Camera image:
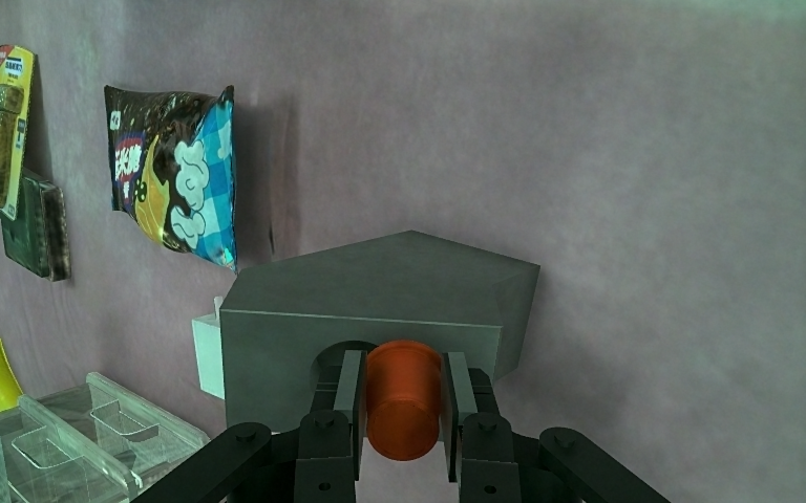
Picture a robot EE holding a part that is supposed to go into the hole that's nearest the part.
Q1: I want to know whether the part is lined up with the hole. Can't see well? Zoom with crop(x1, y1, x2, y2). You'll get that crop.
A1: crop(200, 173, 530, 503)
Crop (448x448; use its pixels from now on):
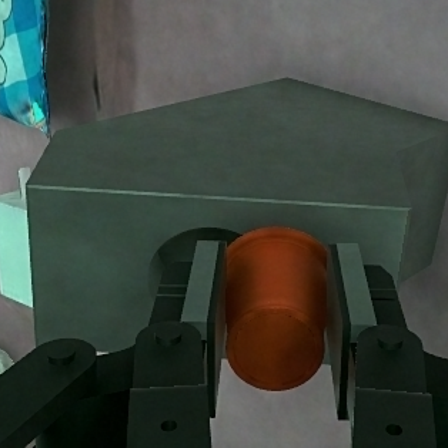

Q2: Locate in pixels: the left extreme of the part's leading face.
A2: x=213, y=278

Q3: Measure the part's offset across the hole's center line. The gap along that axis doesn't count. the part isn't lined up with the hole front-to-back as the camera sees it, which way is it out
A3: forward, toward the camera

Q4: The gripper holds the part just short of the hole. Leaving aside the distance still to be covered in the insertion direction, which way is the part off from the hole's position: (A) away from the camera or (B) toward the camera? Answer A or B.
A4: B

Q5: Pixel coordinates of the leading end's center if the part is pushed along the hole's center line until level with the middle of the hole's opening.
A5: x=276, y=265

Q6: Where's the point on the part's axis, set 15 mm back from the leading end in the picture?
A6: x=275, y=315

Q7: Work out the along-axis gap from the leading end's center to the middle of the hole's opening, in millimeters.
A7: 7.0

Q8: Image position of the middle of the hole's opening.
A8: x=211, y=281

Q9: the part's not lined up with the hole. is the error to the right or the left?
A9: to the right

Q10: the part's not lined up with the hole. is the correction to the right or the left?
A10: to the left

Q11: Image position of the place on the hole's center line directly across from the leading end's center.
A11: x=209, y=298

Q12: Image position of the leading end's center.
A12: x=276, y=282

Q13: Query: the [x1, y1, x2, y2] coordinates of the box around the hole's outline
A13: [147, 227, 274, 332]

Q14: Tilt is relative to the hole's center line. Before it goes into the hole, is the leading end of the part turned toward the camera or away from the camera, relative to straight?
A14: away

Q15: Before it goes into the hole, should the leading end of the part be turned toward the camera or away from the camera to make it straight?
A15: toward
